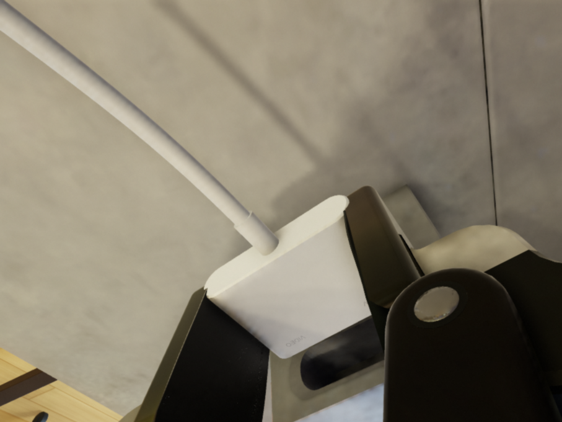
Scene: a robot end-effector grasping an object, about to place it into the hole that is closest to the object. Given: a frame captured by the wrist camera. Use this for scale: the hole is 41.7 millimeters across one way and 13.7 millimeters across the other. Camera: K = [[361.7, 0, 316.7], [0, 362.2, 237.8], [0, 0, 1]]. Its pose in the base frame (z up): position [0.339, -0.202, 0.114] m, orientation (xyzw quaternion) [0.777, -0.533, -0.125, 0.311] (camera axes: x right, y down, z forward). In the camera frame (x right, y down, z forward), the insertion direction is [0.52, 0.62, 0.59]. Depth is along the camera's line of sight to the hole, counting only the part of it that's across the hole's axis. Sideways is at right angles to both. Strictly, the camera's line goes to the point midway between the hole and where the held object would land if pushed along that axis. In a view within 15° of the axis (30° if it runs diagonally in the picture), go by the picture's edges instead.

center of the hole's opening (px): (363, 344)
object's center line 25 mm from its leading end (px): (276, 256)
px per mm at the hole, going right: 3.6
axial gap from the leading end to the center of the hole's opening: 17.5 mm
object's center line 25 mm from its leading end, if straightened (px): (280, 257)
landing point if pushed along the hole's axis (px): (370, 350)
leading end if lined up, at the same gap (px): (332, 313)
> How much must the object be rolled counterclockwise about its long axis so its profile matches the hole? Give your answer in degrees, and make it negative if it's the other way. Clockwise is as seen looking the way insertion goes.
0.3
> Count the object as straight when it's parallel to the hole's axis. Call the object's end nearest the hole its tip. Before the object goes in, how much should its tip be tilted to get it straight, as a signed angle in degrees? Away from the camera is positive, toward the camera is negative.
+3.8°
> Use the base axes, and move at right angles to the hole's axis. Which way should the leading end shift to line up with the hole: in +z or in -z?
-z
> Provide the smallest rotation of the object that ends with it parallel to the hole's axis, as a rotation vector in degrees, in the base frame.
[3, -2, -2]
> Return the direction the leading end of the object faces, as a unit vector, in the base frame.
[-0.53, -0.84, 0.05]
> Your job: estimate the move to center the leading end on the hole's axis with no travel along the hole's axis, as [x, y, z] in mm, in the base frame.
[-1.3, 0.9, -2.6]
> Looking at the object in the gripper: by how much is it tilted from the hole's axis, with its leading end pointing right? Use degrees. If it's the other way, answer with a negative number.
0.8
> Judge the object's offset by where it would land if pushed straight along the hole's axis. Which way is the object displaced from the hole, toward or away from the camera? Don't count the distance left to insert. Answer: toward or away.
toward
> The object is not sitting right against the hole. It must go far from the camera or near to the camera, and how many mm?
Far from the camera, by 3.1 mm.
